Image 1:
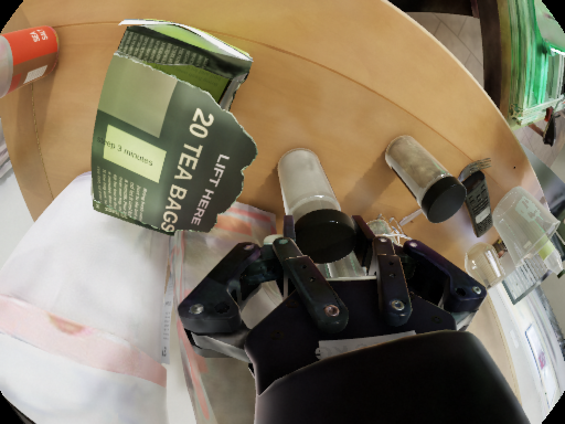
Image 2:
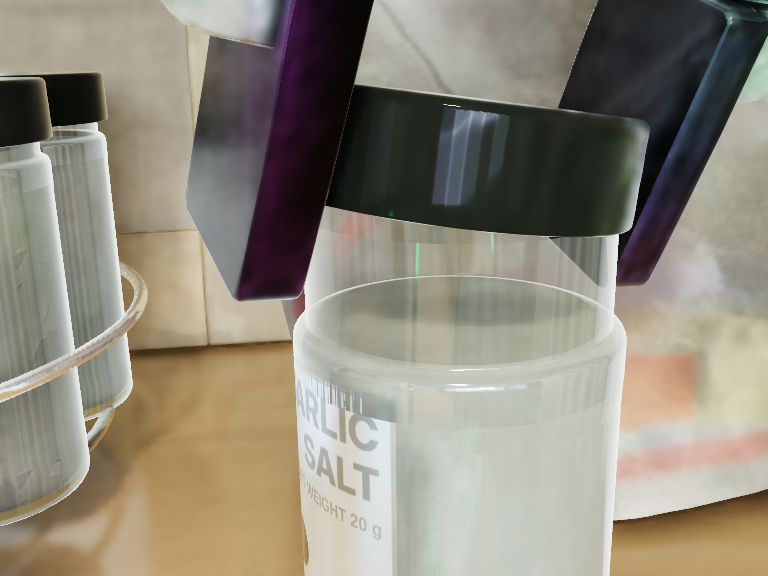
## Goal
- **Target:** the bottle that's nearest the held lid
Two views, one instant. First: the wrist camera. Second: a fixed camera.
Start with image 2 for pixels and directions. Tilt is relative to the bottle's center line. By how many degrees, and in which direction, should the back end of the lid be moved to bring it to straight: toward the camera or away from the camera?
2.9°, toward the camera
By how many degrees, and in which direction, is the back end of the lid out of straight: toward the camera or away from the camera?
2.9°, away from the camera
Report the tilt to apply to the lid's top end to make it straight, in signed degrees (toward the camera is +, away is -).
+2.9°
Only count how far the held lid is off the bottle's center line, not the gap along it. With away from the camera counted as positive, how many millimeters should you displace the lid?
2.6 mm
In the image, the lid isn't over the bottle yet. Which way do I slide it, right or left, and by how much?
Right, 1.8 mm
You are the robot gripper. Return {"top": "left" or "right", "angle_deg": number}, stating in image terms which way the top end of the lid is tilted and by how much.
{"top": "right", "angle_deg": 7.7}
